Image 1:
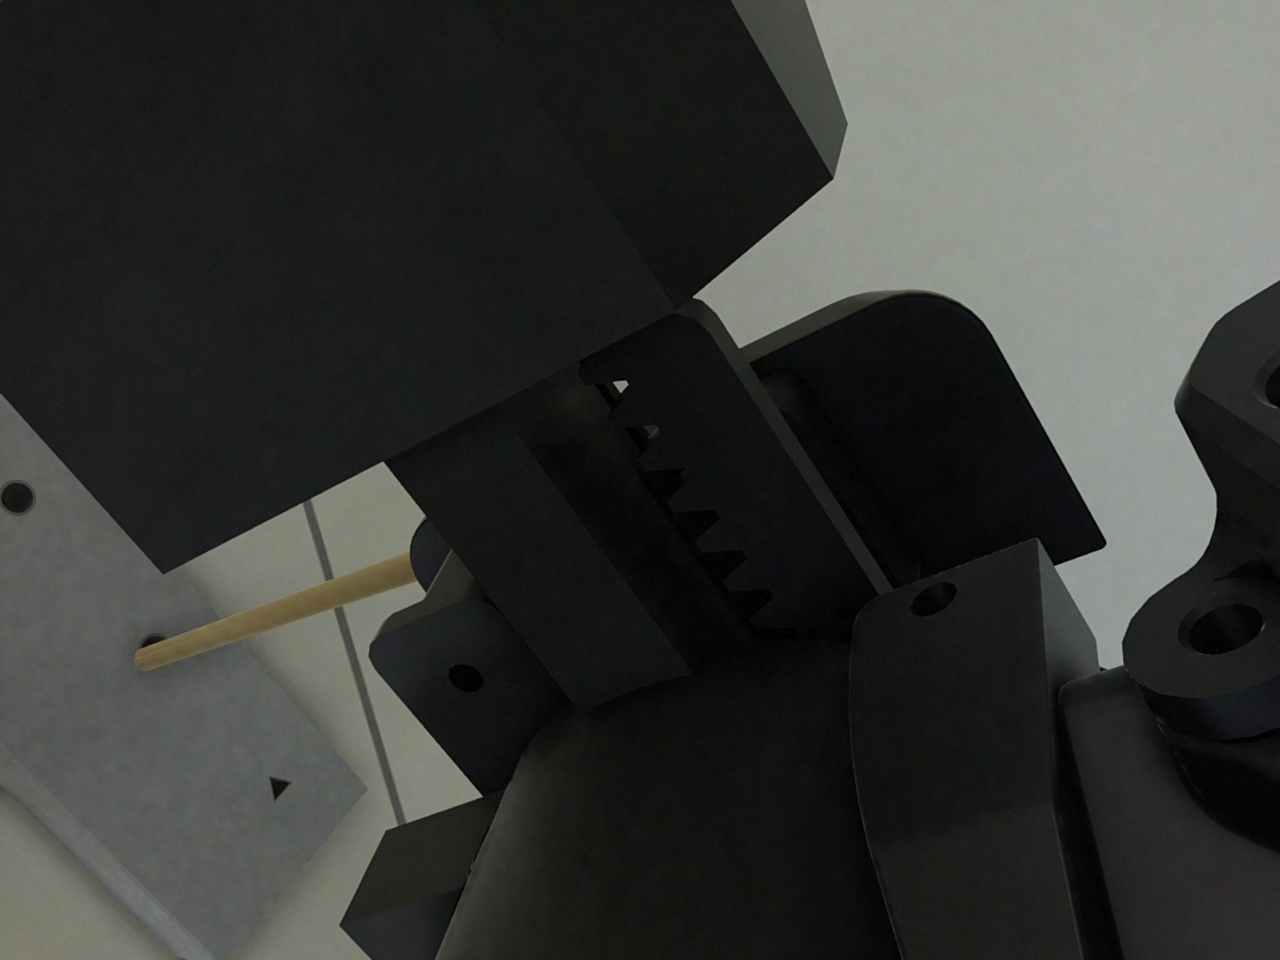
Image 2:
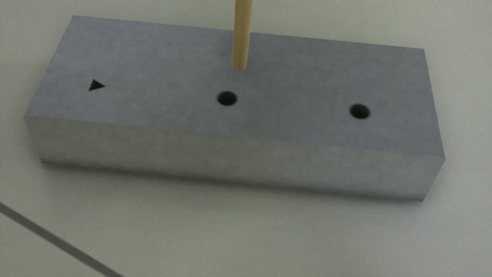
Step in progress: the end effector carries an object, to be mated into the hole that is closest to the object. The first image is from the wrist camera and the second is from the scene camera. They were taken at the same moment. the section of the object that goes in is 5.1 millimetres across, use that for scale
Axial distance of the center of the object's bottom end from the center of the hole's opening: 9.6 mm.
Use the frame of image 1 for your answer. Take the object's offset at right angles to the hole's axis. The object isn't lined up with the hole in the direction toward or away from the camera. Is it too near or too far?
Too near

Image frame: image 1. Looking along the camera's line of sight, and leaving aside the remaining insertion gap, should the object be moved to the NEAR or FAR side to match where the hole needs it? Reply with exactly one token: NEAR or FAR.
FAR

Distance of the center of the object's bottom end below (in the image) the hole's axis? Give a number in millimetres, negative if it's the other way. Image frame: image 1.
2

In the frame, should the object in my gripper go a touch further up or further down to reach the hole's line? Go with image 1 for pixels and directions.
up

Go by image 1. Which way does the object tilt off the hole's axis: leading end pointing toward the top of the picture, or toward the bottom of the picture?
down

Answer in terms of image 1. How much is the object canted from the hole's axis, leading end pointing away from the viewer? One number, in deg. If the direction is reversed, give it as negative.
-8

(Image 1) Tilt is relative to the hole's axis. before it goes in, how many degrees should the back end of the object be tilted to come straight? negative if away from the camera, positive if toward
+8°
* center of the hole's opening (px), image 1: (155, 650)
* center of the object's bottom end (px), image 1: (142, 660)
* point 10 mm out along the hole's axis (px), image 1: (174, 648)
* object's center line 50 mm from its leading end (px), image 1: (281, 612)
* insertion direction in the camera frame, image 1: [-0.69, 0.12, 0.71]
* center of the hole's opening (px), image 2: (227, 98)
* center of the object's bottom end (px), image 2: (239, 65)
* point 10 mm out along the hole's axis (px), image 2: (227, 77)
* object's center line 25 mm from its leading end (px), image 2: (243, 15)
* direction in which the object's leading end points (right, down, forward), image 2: [-0.06, 0.47, 0.88]
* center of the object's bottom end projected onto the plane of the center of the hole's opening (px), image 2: (238, 85)
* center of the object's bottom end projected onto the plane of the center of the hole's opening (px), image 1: (124, 661)

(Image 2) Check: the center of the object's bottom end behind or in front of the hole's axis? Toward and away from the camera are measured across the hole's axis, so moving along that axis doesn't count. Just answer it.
behind

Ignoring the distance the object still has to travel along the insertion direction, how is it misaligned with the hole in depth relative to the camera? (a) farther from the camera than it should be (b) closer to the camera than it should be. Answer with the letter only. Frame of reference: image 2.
a
